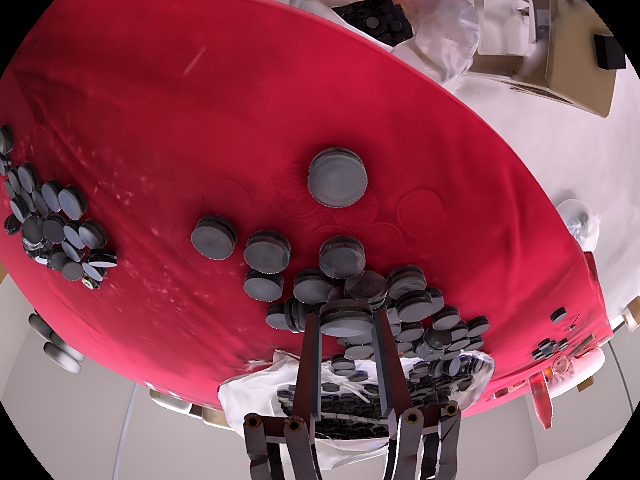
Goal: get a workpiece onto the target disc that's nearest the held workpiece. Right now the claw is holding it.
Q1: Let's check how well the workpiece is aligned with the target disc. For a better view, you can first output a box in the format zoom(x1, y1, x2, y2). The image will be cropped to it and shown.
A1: zoom(250, 210, 390, 350)
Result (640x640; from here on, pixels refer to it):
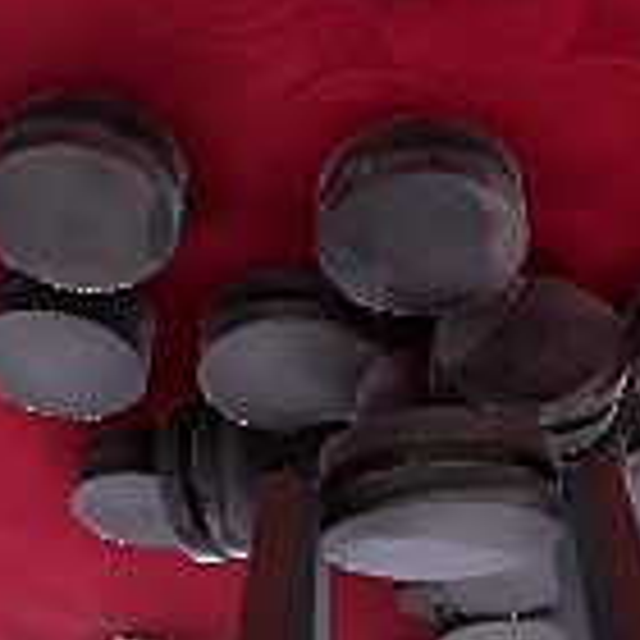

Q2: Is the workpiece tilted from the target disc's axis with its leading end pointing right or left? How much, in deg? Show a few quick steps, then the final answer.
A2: Leading end at (438, 457)
10 mm back along its center line: (441, 524)
If it were straight, that would be at (440, 519)
The difference has a component of 0.3 px right
At about 7.48 px/mm, that's 0.3 / 7.48 = 0.0 mm
Its tail end leans asin(0.0 / 10) = 0° that way
Final answer: 0 degrees

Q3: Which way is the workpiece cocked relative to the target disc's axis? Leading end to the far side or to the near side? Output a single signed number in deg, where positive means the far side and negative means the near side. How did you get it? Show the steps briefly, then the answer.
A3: If it were straight, the workpiece would be seen about 58° from end-on
It's seen about 67° from end-on
Its tail end leans 67 - 58 = 9° to the far side, so its leading end points to the near side
Final answer: -9

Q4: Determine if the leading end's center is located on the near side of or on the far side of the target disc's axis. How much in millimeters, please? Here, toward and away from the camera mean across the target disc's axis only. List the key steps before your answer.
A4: Leading end at (438, 457), target disc at (422, 248)
Gap along the axis ≈ 35.3 mm
Pushed straight on, it lands at (428, 269)
Its miss has a component of 21.4 px to the far side
Scale that way ≈ 4.3 px/mm
Offset = 21.4 / 4.3 = 5.0 mm
Final answer: 5.0 mm to the far side

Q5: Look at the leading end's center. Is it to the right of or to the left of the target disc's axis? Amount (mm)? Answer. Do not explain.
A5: 0.7 mm right
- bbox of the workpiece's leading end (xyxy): [318, 404, 556, 500]
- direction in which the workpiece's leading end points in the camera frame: [0.00, -0.77, 0.64]
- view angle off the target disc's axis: 47 degrees
